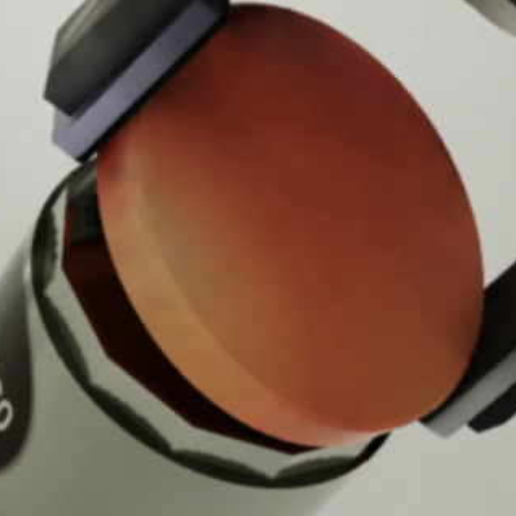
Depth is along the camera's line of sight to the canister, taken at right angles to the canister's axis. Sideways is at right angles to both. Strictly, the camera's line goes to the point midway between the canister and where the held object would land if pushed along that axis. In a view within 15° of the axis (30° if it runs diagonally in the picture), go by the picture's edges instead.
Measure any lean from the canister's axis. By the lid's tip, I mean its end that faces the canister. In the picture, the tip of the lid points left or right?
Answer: left
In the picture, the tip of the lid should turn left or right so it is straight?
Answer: right
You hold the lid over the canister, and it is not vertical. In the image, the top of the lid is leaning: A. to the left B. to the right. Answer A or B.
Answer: B
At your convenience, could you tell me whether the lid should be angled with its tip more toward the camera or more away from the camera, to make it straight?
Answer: Toward
